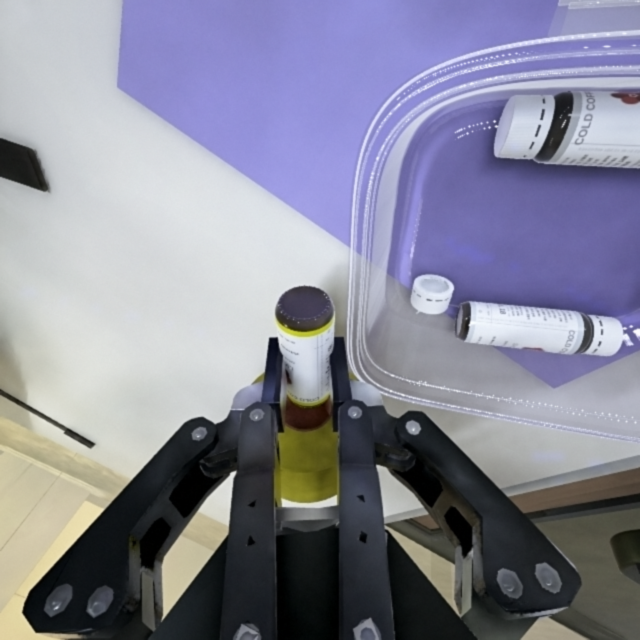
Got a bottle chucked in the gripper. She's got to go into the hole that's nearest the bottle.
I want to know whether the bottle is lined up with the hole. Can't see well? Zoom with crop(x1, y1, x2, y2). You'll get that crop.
crop(210, 250, 450, 490)
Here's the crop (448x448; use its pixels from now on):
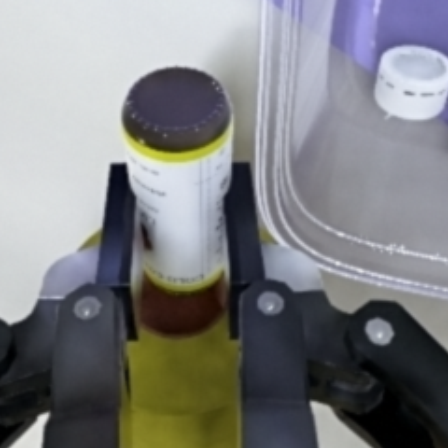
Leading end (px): (185, 272)
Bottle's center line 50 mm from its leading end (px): (179, 160)
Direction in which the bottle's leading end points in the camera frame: [0.00, 0.69, 0.72]
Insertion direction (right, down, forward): [0.01, 0.77, 0.64]
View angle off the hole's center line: 35.1 degrees
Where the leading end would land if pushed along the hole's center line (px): (186, 297)
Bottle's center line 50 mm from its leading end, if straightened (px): (179, 145)
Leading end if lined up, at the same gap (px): (177, 267)
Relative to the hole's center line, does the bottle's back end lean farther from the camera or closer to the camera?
Closer
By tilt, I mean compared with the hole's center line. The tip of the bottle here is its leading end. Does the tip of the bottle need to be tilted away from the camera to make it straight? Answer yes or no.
no
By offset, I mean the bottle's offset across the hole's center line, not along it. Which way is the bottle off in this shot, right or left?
It's off to the right.
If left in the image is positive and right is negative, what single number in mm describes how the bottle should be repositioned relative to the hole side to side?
+2.4 mm
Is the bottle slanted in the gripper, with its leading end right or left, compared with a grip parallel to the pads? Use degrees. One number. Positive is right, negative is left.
-0.1
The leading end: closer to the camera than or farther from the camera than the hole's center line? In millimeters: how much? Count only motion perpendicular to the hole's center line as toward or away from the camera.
Closer, 2.3 mm
